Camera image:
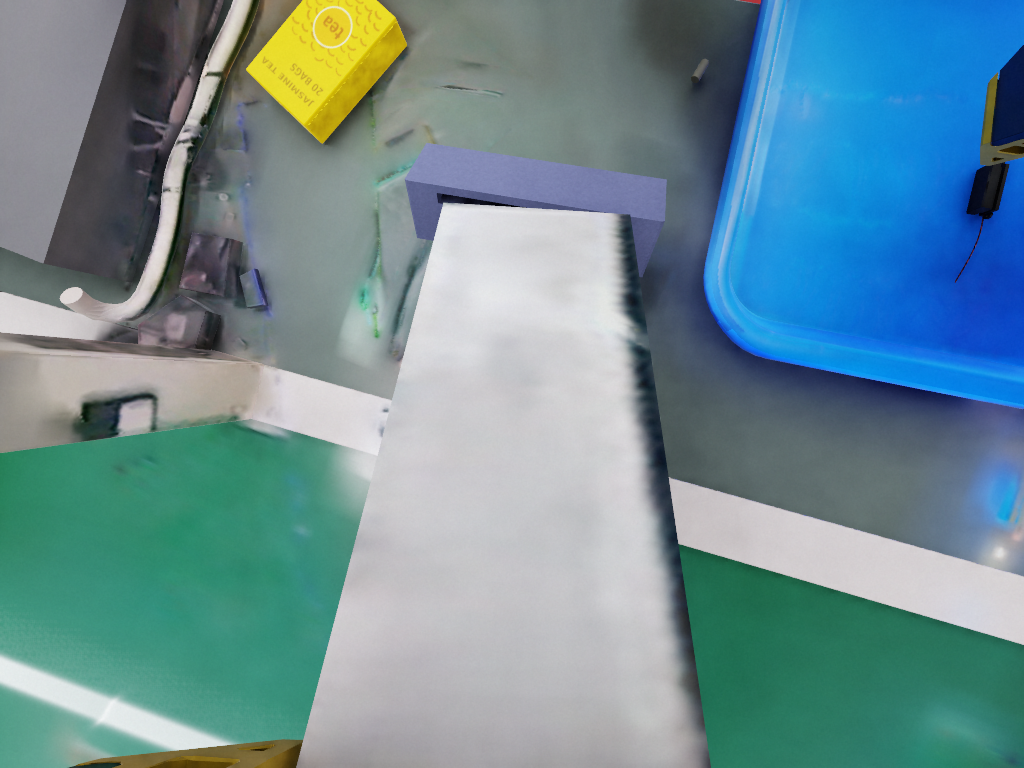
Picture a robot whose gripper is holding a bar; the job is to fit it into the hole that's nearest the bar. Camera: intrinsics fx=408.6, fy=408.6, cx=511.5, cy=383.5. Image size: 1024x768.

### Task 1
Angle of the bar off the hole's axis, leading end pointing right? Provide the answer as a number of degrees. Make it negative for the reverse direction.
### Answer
-8
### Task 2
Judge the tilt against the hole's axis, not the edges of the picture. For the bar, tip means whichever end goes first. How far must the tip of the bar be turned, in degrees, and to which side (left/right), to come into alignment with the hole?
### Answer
8 degrees, right
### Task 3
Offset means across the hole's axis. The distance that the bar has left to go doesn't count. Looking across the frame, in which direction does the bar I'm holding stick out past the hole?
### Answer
To the right.
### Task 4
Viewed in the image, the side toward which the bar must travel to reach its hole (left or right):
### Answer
Left
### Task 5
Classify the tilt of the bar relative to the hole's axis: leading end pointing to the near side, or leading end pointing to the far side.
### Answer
Far side
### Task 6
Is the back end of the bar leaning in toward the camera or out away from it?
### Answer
toward
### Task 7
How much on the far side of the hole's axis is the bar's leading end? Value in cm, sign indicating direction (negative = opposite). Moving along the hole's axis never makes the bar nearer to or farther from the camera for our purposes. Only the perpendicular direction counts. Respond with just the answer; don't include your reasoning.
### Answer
-2.27
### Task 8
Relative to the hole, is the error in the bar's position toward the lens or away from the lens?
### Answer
Toward the lens
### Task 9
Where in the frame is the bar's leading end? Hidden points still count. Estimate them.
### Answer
(536, 213)
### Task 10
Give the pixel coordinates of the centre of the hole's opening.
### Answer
(512, 210)
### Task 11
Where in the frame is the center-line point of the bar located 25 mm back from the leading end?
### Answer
(534, 253)
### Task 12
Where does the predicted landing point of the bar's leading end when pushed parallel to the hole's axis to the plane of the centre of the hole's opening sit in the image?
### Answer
(547, 178)
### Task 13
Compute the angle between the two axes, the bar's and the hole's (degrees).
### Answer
9
